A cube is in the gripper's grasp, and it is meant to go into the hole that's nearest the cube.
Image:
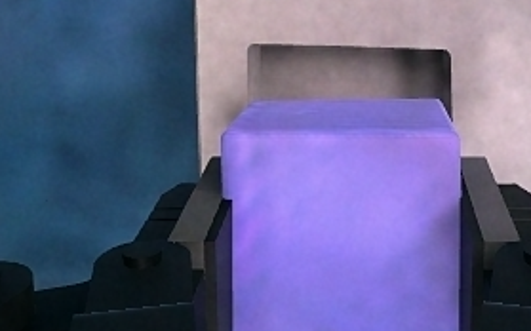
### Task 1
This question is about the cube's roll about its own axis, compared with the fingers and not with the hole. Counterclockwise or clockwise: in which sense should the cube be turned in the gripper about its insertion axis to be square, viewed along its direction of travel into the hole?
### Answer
Clockwise

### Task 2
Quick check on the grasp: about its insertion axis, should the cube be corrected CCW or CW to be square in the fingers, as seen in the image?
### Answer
CW

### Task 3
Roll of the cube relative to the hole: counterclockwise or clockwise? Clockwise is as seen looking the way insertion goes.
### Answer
counterclockwise

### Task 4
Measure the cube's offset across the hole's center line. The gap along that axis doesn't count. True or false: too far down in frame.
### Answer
True

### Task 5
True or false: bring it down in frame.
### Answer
False

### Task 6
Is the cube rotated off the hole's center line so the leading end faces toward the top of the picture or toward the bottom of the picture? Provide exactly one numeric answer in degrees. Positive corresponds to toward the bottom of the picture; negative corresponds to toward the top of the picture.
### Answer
+2
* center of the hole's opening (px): (349, 142)
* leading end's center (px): (348, 187)
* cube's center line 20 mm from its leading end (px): (347, 218)
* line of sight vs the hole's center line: 14°
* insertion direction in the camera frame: [-0.01, -0.08, 1.00]
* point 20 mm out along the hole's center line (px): (347, 168)
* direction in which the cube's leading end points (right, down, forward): [-0.01, -0.05, 1.00]

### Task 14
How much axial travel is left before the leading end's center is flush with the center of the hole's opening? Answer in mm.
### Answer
Unclear when looking along the axis: probably 9 to 29 mm. A look from the side would help.
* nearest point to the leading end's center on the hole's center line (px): (348, 159)
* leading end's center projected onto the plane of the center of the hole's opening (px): (350, 168)
